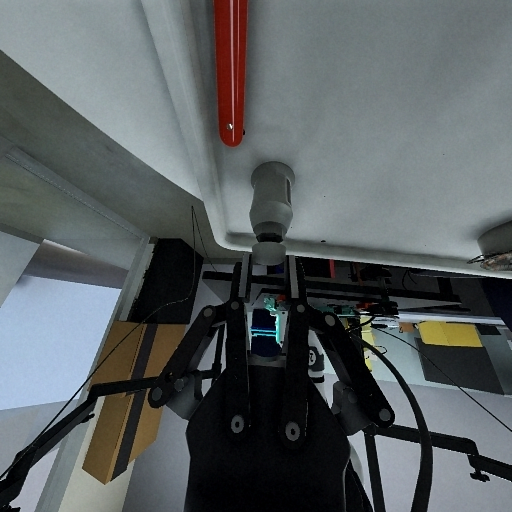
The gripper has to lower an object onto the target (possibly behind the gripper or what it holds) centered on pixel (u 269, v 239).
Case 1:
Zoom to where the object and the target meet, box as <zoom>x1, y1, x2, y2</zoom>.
<zoom>230, 200, 330, 300</zoom>
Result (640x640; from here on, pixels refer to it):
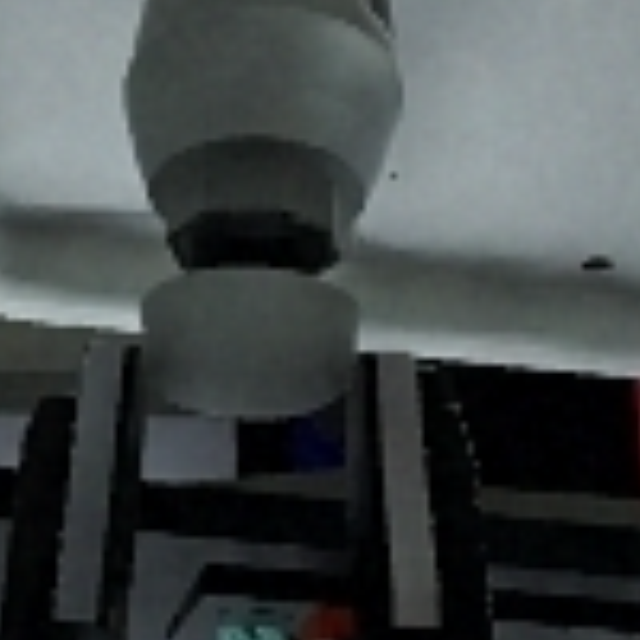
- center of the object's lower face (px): (249, 317)
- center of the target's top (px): (253, 250)
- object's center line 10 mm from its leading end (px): (247, 387)
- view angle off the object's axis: 65°
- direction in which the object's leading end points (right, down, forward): [0.06, -0.92, 0.38]
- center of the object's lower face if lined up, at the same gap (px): (250, 307)
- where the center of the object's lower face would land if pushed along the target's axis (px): (252, 261)
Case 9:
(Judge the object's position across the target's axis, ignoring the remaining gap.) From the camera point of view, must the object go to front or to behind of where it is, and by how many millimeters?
To front, 3.2 mm
